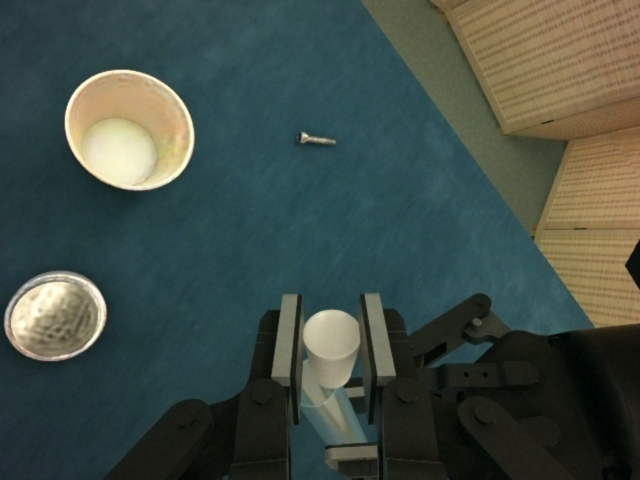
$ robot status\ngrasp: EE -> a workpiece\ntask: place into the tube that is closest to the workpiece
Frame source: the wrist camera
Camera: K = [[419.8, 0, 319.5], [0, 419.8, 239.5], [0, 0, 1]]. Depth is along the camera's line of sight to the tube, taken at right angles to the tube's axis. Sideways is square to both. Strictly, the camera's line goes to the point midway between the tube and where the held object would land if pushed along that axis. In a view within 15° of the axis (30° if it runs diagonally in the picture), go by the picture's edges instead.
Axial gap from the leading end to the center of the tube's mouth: 8.5 mm
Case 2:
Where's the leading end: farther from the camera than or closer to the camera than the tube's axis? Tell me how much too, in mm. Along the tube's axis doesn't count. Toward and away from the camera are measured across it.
Closer, 4.3 mm
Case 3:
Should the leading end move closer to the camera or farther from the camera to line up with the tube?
Farther
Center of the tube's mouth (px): (312, 381)
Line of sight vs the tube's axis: 25 deg
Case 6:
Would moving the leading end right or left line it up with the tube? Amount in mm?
Left, 8.4 mm
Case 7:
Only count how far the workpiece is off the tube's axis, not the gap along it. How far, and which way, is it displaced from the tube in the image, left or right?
8.4 mm right
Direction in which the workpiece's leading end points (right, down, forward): [0.01, 0.73, 0.68]
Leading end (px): (331, 371)
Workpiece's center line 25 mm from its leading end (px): (332, 334)
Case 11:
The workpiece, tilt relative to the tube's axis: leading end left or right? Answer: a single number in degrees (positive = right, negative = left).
-13
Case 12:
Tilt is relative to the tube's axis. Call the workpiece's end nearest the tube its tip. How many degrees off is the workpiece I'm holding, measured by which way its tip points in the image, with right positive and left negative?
-13°
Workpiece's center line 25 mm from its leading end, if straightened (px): (318, 342)
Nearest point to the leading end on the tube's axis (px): (308, 372)
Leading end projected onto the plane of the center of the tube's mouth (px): (335, 379)
